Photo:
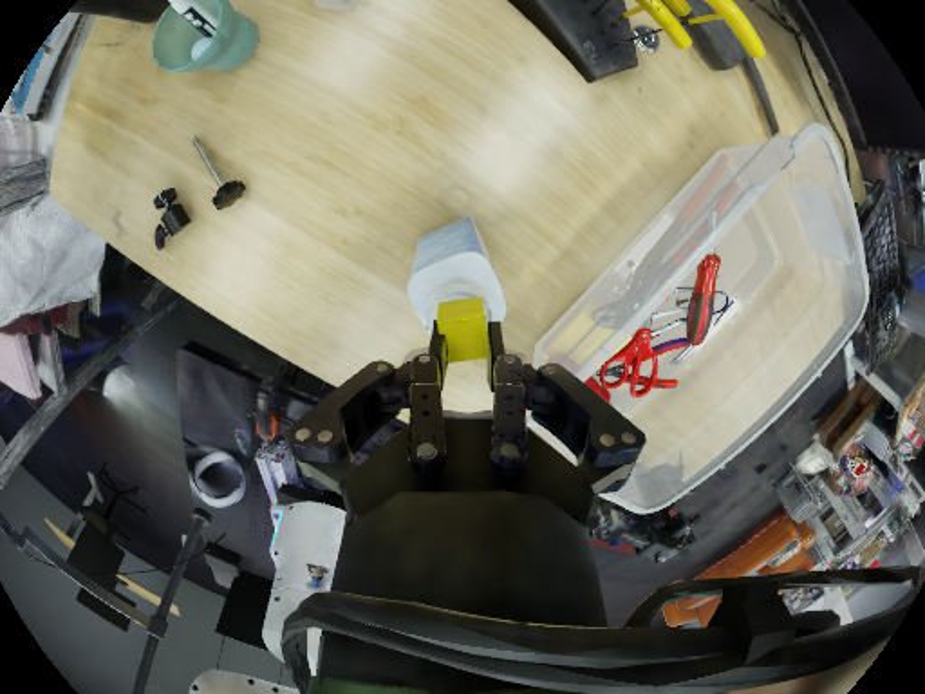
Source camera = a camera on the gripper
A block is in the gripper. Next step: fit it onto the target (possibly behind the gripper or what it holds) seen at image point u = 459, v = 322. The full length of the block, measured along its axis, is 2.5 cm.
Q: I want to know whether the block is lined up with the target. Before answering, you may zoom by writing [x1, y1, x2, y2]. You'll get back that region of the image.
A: [380, 220, 570, 410]
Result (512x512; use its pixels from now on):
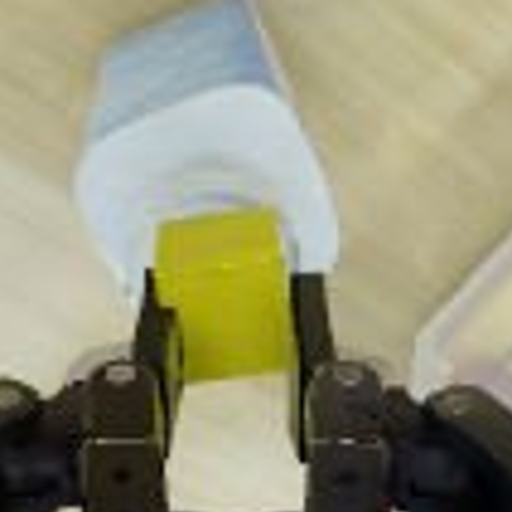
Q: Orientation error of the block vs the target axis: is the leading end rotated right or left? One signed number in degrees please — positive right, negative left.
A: 0.0
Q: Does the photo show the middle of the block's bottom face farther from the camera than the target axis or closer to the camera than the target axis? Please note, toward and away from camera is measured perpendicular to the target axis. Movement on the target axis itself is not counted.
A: closer
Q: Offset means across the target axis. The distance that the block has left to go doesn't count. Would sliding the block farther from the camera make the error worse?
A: No
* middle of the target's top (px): (214, 274)
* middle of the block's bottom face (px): (222, 265)
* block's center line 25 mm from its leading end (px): (227, 323)
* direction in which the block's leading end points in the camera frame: [-0.03, -0.52, 0.85]
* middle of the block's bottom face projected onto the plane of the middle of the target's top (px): (222, 259)
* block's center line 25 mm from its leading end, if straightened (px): (227, 325)
